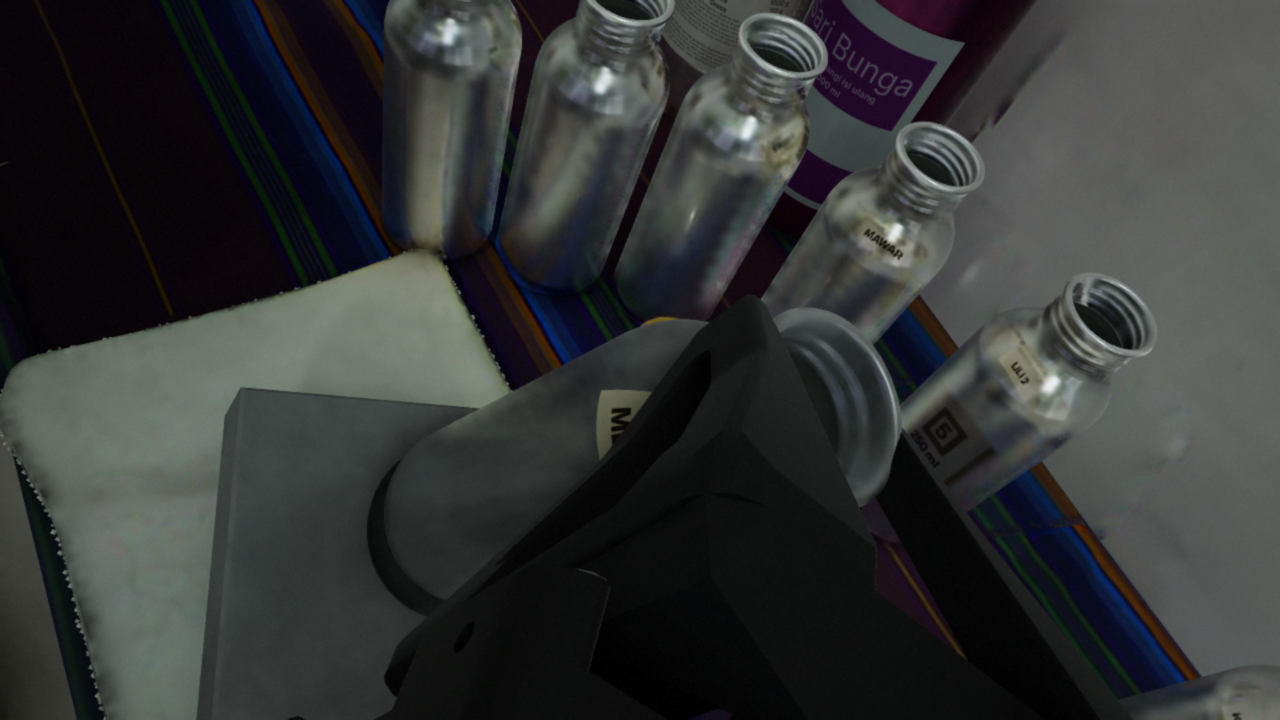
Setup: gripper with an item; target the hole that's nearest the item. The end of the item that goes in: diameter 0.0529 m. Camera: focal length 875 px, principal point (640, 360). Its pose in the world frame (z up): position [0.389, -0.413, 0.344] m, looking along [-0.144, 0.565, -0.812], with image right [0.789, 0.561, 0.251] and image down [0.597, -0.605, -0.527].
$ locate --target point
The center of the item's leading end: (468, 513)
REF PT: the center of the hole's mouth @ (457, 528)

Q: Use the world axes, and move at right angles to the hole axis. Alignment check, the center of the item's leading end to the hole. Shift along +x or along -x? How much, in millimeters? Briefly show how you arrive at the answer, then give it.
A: Move toward the bottom of the picture ≈ 2.9 mm, along [0.85, -0.42, -0.32]
Move to the far side ≈ -3.5 mm, along [0.39, 0.91, -0.15]
x: 2.9 × 0.85 + -3.5 × 0.39 = 1.1 mm
Answer: 1.1 mm +x

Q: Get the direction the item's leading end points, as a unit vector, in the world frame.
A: [-0.39, -0.01, -0.92]

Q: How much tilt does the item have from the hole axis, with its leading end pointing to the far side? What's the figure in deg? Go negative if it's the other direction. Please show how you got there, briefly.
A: If it were straight, the item would be seen about 22° from end-on
It's seen about 23° from end-on
Its tail end leans 23 - 22 = 1° to the far side, so its leading end points to the near side
Answer: -1

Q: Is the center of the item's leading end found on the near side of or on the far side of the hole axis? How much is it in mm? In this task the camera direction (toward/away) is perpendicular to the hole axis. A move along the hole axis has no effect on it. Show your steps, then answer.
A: Leading end at (468, 513), hole at (457, 528)
Gap along the axis ≈ 3.6 mm
Pushed straight in, it lands at (464, 515)
Its miss has a component of 11.1 px to the far side
Scale that way ≈ 3.17 px/mm
Offset = 11.1 / 3.17 = 3.5 mm
Answer: 3.5 mm to the far side

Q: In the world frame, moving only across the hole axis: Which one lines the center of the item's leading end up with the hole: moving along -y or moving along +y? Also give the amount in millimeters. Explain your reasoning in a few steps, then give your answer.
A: Move toward the bottom of the picture ≈ 2.9 mm, along [0.85, -0.42, -0.32]
Move to the far side ≈ -3.5 mm, along [0.39, 0.91, -0.15]
y: 2.9 × -0.42 + -3.5 × 0.91 = -4.4 mm
Answer: 4.4 mm -y

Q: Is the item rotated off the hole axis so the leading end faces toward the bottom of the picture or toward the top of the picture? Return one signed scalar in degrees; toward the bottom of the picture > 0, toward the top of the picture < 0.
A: -2

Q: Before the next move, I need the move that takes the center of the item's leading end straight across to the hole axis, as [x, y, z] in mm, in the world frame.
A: [1.1, -4.4, -0.4]
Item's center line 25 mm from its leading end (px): (503, 502)
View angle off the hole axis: 21 degrees
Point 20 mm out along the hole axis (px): (481, 519)
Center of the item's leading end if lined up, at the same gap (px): (461, 526)
